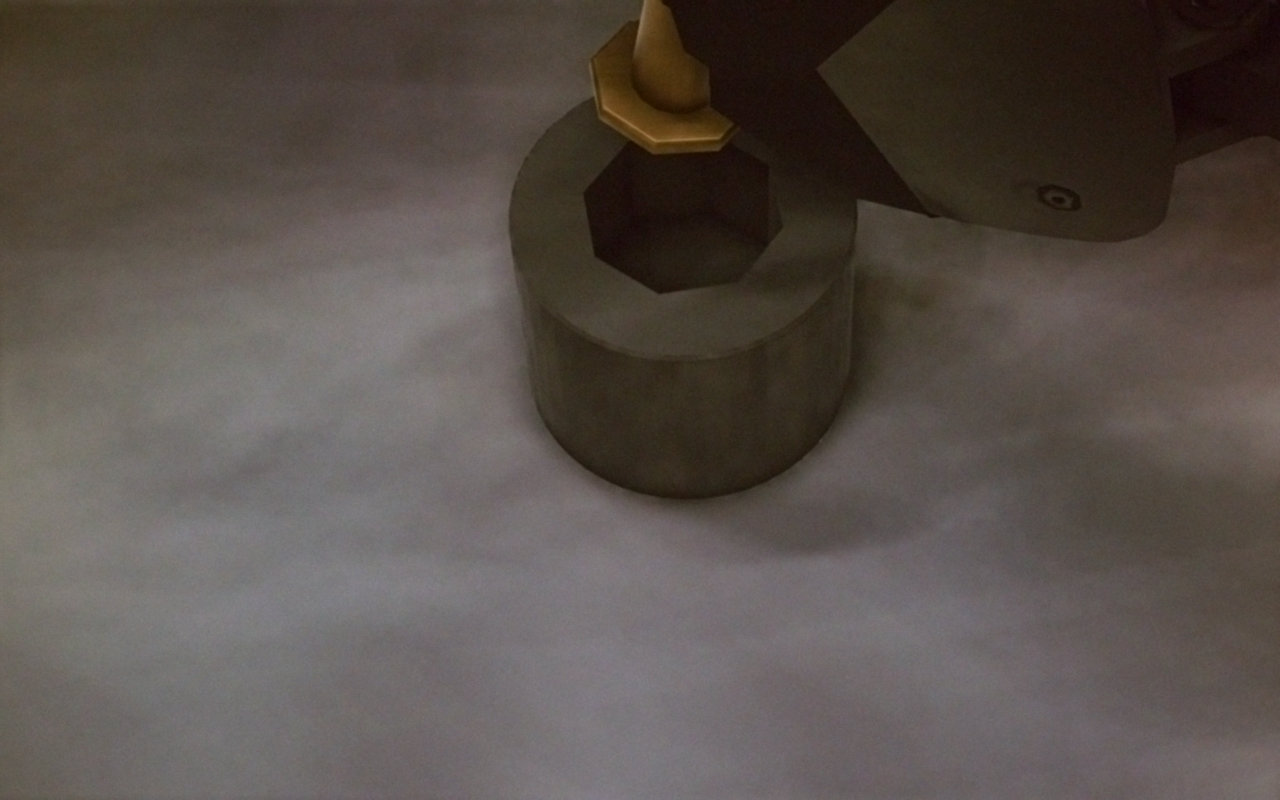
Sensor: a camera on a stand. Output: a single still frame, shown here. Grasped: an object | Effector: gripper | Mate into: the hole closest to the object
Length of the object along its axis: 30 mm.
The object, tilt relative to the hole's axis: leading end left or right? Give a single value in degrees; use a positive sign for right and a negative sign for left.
-10

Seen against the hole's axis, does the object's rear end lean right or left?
Right

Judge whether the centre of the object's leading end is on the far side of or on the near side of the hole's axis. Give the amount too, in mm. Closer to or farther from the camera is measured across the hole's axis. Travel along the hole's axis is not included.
Far side, 3 mm

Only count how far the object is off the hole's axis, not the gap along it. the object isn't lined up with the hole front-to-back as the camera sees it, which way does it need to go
forward, toward the camera
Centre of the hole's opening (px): [682, 210]
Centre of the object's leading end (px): [671, 91]
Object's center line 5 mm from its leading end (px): [678, 63]
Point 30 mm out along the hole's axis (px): [675, 51]
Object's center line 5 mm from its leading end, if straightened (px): [670, 63]
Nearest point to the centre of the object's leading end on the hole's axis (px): [678, 109]
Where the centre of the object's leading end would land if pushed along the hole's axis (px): [676, 193]
